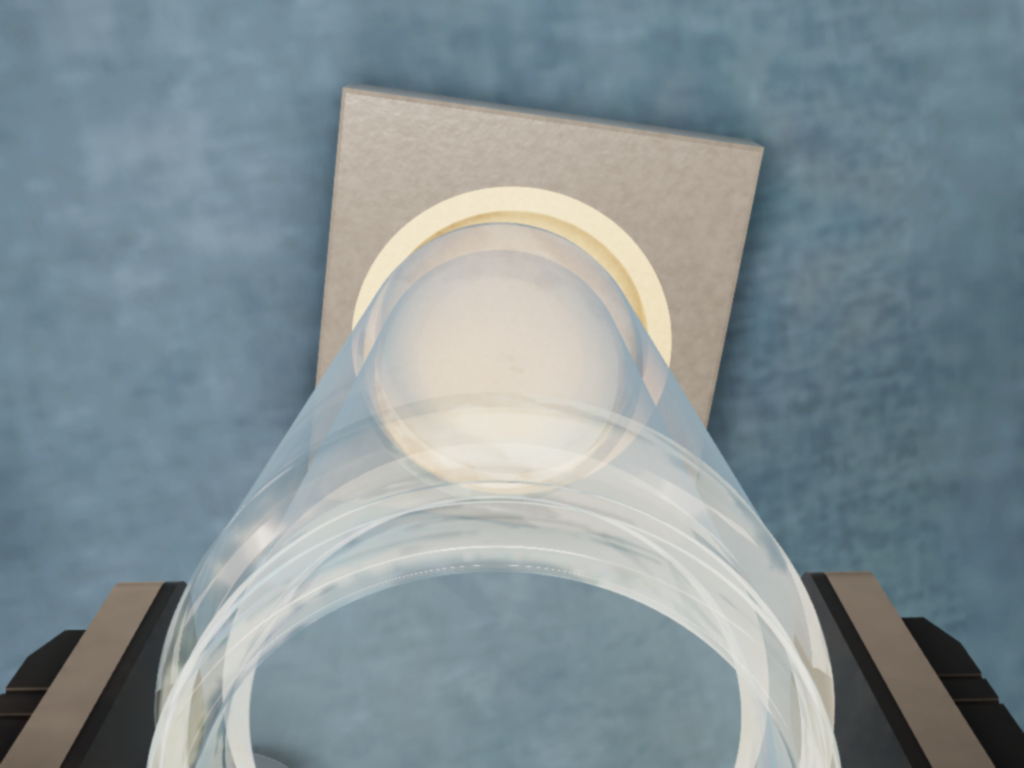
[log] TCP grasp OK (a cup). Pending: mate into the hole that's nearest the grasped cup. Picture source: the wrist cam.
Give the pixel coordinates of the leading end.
(500, 358)
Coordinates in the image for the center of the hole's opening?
(511, 347)
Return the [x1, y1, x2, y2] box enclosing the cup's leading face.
[364, 222, 636, 487]
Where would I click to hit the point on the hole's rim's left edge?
(374, 343)
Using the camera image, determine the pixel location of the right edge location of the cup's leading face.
(636, 361)
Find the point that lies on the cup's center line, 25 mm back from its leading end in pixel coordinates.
(500, 383)
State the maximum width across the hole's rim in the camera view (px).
274
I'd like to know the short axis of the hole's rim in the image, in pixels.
261
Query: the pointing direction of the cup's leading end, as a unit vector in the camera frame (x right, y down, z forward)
[-0.01, -0.24, 0.97]
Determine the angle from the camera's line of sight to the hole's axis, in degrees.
16
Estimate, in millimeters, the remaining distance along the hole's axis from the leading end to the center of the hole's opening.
6.6 mm
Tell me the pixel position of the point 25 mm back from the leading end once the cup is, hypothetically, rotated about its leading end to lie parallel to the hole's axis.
(498, 391)
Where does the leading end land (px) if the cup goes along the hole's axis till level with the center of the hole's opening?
(500, 350)
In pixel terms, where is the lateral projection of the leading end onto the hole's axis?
(511, 354)
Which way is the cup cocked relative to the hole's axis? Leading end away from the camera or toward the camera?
Away
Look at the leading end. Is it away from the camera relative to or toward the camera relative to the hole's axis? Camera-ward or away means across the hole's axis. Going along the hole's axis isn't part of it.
Away
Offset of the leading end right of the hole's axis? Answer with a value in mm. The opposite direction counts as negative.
-2.7
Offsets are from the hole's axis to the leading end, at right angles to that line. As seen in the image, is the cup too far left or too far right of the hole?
Too far left
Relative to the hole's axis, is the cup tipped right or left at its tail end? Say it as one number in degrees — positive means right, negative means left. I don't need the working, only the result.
1
